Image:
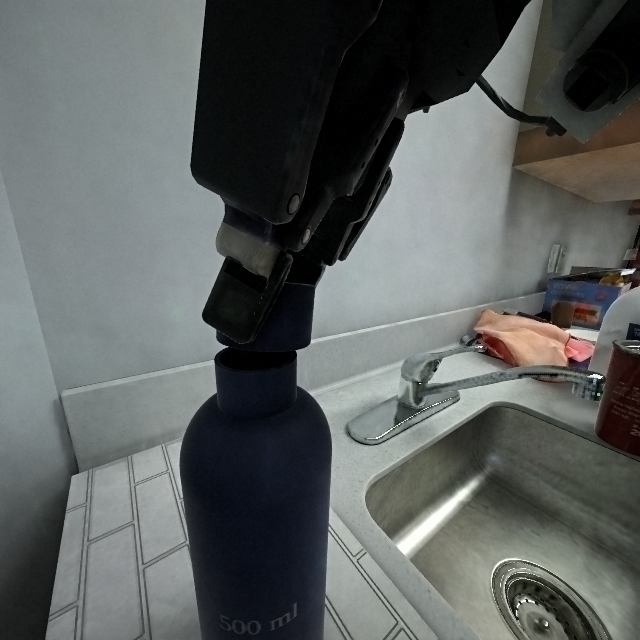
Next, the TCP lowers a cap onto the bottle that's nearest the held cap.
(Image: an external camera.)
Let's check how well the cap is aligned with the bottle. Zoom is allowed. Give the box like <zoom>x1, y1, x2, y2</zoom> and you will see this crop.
<zoom>160, 270, 340, 450</zoom>
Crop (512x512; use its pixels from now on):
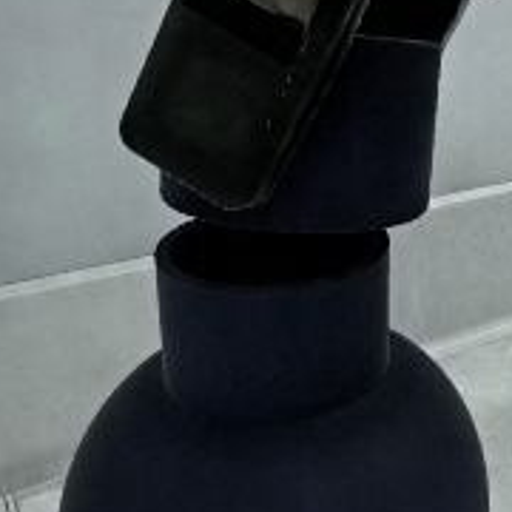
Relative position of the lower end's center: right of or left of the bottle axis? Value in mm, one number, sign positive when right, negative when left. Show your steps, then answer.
Lower end at (298, 200), bottle at (275, 241)
Gap along the axis ≈ 5.7 mm
Pushed straight on, it lands at (299, 233)
Its miss has a component of 24.2 px right
Scale that way ≈ 6.29 px/mm
Offset = 24.2 / 6.29 = 3.8 mm
So: 3.8
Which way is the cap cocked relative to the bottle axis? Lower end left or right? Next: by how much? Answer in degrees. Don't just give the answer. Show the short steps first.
Lower end at (298, 200)
10 mm back along its center line: (302, 140)
If it were straight, that would be at (296, 141)
The difference has a component of 5.7 px right
At about 6.35 px/mm, that's 5.7 / 6.35 = 0.9 mm
Its rear end leans asin(0.9 / 10) = 5° that way, so its lower end points left
So: 5° left
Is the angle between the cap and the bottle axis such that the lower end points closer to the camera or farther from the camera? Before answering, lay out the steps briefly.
Lower end at (298, 200)
10 mm back along its center line: (302, 140)
If it were straight, that would be at (296, 141)
The difference has a component of 1.9 px farther from the camera
At about 1.63 px/mm, that's 1.9 / 1.63 = 1.2 mm
Its rear end leans asin(1.2 / 10) = 7° that way, so its lower end points closer to the camera
So: Closer
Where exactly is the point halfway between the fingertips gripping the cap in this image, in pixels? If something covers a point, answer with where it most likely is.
(267, 163)
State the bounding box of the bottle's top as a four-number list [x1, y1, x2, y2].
[153, 202, 389, 291]
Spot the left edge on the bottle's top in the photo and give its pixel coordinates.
(153, 248)
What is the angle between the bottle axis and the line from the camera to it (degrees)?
68
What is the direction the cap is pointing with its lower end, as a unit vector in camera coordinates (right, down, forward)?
[-0.09, 0.99, 0.13]
